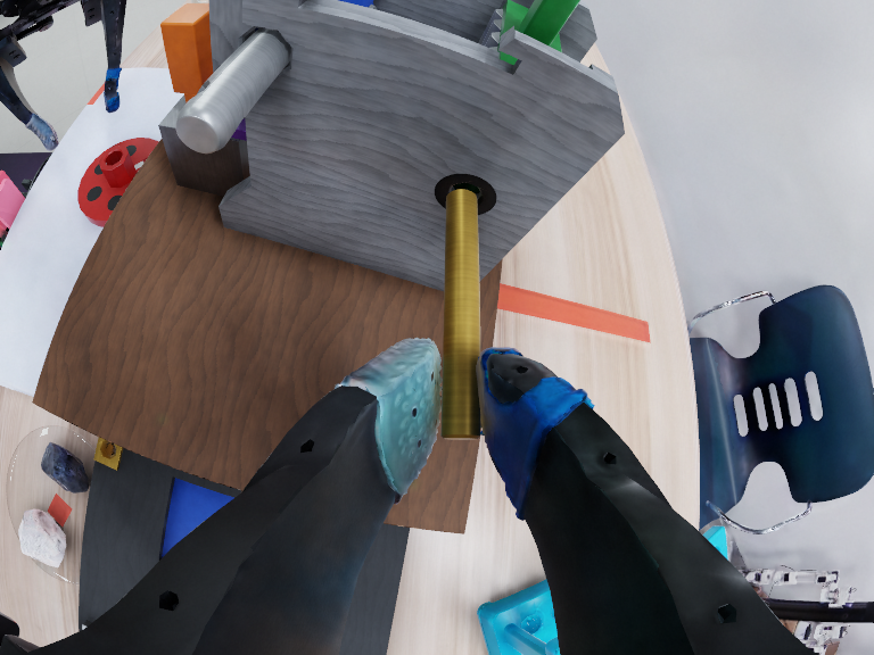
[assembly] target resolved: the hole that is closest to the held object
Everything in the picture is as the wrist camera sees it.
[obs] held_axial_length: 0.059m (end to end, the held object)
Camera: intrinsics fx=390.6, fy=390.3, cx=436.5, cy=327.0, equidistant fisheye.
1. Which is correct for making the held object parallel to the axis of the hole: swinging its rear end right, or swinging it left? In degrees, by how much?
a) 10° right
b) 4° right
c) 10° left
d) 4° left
c

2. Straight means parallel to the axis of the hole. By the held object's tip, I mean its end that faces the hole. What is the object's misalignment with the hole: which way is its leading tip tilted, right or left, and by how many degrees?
Left, 10 degrees

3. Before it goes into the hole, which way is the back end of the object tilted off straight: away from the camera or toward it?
The back end is tilted 2° away from the camera.

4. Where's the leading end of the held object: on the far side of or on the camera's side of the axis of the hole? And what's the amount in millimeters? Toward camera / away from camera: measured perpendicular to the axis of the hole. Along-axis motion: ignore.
camera's side, 8.3 mm

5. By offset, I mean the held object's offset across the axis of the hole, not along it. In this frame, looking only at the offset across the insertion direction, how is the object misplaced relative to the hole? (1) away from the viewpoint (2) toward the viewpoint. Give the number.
2
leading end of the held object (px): x=461, y=197
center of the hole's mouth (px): x=465, y=195
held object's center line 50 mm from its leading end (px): x=461, y=393
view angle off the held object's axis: 51°
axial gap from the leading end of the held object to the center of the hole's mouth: 8.4 mm
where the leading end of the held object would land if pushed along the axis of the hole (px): x=466, y=175
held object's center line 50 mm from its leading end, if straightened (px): x=421, y=386
